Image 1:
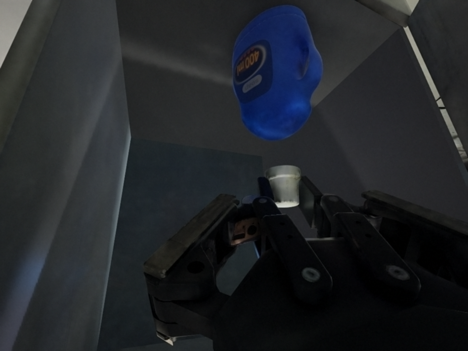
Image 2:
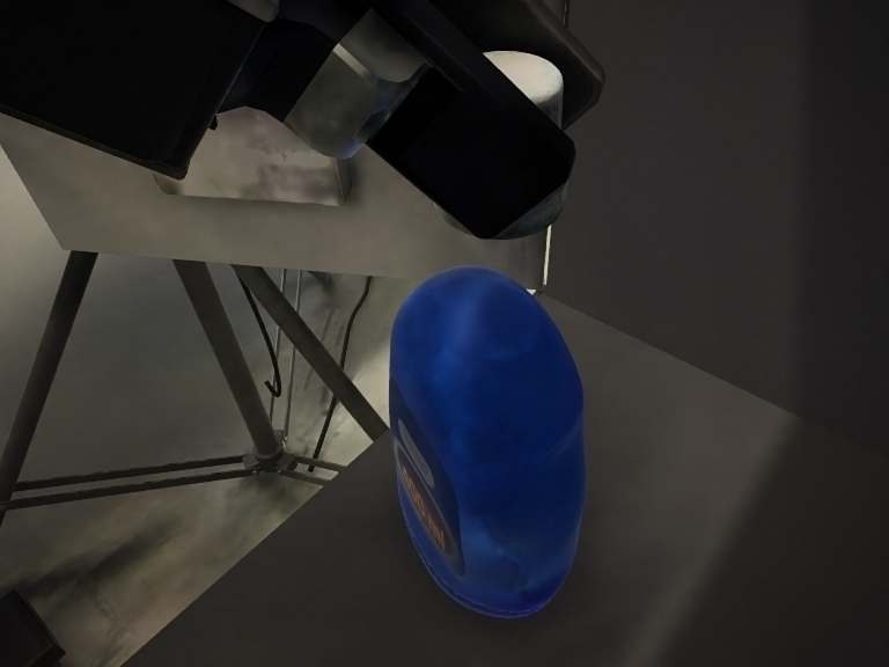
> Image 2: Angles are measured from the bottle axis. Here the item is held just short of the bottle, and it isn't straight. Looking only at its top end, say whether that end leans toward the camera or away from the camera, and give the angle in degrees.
Toward the camera, 2°

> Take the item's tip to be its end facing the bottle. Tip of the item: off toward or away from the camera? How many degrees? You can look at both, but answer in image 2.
Away, 2°

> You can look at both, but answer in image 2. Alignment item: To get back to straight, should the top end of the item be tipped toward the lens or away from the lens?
The top end should be tipped 2° away from the lens.

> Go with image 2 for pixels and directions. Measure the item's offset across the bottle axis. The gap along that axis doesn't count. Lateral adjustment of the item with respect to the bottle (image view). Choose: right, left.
Left

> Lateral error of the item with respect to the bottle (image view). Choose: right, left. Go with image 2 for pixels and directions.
Right

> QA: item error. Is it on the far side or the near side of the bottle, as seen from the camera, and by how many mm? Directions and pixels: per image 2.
Near side, 2.5 mm
